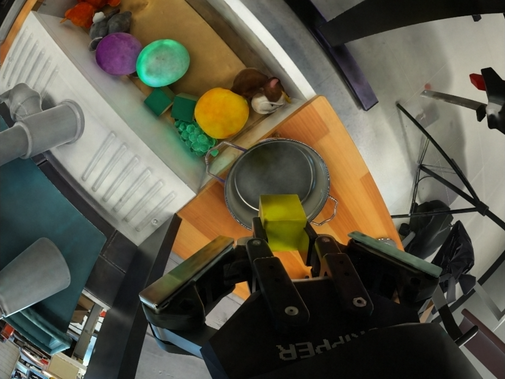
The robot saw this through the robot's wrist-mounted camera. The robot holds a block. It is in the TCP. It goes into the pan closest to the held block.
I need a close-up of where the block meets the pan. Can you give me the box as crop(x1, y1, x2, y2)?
crop(150, 60, 380, 290)
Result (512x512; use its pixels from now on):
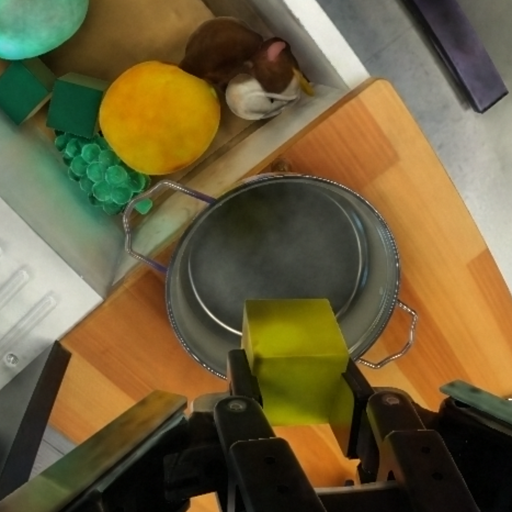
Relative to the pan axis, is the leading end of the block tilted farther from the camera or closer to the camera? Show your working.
If it were straight, the block would be seen about 33° from end-on
It's seen about 40° from end-on
Its rear end leans 40 - 33 = 7° farther from the camera, so its leading end points closer to the camera
Answer: closer
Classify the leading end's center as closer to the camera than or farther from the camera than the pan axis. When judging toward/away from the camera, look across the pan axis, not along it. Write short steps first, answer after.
Leading end at [282, 334], pan at [287, 294]
Gap along the axis ≈ 33.8 mm
Pushed straight in, it lands at [268, 290]
Its miss has a component of 9.8 px closer to the camera
Scale that way ≈ 2.16 px/mm
Offset = 9.8 / 2.16 = 4.5 mm
Answer: closer
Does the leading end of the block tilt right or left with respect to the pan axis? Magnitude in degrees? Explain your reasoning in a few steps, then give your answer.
Leading end at [282, 334]
20 mm back along its center line: [291, 374]
If it were straight, that would be at [292, 367]
The difference has a component of 2.7 px left
At about 3.18 px/mm, that's 2.7 / 3.18 = 0.8 mm
Its rear end leans asin(0.8 / 20) = 2° that way, so its leading end points right
Answer: 2° right
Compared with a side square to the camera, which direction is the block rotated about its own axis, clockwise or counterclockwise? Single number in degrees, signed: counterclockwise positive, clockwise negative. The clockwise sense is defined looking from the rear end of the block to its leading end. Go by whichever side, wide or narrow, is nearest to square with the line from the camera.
-17
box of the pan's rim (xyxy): [170, 180, 396, 387]
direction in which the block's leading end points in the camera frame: [-0.07, -0.55, 0.83]
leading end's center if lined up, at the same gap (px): [304, 337]
